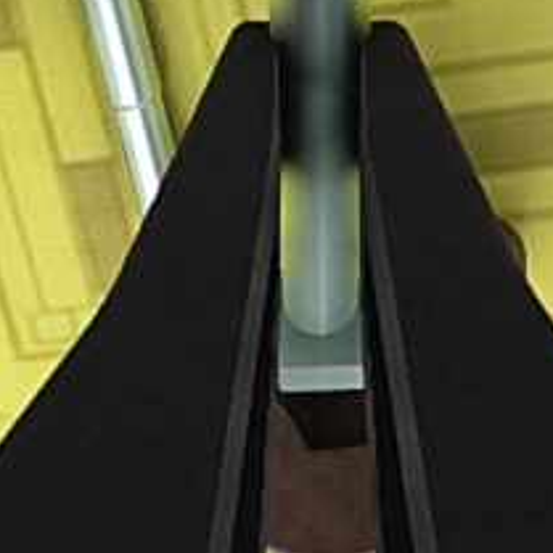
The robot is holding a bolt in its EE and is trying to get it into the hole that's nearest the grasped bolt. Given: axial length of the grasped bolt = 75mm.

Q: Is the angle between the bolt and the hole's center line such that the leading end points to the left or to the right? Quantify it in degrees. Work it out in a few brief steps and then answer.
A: Leading end at [320, 327]
30 mm back along its center line: [320, 142]
If it were straight, that would be at [228, 192]
The difference has a component of 86.8 px to the right
At about 11.98 px/mm, that's 86.8 / 11.98 = 7.2 mm
Its tail end leans asin(7.2 / 30) = 14° that way, so its leading end points to the left
Answer: left, 14°
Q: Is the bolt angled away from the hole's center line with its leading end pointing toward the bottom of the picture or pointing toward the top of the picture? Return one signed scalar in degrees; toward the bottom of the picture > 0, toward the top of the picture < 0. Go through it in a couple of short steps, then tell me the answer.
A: Leading end at [320, 327]
30 mm back along its center line: [320, 142]
If it were straight, that would be at [228, 192]
The difference has a component of 46.3 px toward the top of the picture
At about 11.53 px/mm, that's 46.3 / 11.53 = 4.0 mm
Its tail end leans asin(4.0 / 30) = 8° that way, so its leading end points toward the bottom of the picture
Answer: +8
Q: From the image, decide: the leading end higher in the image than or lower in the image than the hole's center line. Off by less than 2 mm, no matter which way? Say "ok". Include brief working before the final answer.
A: Leading end at [320, 327], hole at [337, 378]
Gap along the axis ≈ 22.3 mm
Pushed straight in, it lands at [371, 402]
Its miss has a component of 27.1 px toward the bottom of the picture
Scale that way ≈ 9.63 px/mm
Offset = 27.1 / 9.63 = 2.8 mm
Answer: lower
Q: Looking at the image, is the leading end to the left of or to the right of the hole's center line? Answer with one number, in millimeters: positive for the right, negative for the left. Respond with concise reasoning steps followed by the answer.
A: Leading end at [320, 327], hole at [337, 378]
Gap along the axis ≈ 22.3 mm
Pushed straight in, it lands at [371, 402]
Its miss has a component of 34.0 px to the right
Scale that way ≈ 9.06 px/mm
Offset = 34.0 / 9.06 = 3.8 mm
Answer: +3.8
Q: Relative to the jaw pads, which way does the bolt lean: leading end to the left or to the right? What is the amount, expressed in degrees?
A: 0°
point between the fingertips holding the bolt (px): [319, 68]
